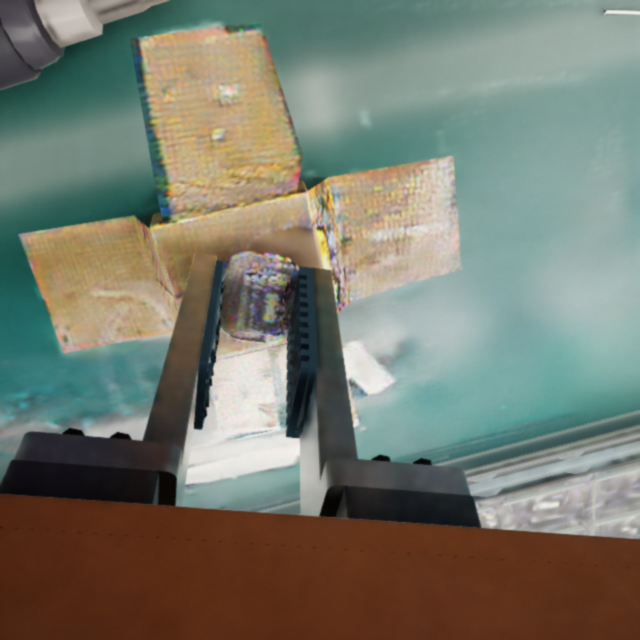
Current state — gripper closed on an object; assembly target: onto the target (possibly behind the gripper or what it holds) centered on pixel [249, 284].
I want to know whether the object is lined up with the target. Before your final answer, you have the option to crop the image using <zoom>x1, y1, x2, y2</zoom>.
<zoom>10, 0, 400, 390</zoom>
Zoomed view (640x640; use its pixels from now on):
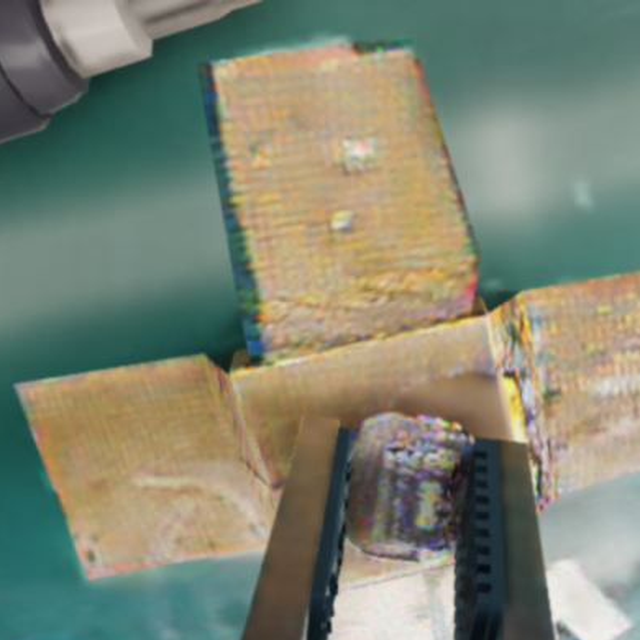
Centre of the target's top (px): x=392, y=466
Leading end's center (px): x=408, y=489
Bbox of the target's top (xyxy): [223, 310, 538, 603]
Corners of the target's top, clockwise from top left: x=223, y=371, x=490, y=310, x=538, y=548, x=306, y=603
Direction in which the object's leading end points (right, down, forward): [-0.06, -0.53, 0.84]
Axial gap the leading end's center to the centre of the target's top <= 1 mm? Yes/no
No
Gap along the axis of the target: 10.0 mm
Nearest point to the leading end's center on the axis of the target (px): x=395, y=492
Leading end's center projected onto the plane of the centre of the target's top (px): x=405, y=463
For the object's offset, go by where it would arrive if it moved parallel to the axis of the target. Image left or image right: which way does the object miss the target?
Image right
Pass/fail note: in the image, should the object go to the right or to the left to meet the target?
To the left
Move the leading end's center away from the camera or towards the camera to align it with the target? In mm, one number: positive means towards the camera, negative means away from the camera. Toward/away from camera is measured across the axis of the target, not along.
-0.2
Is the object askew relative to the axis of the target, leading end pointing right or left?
Right
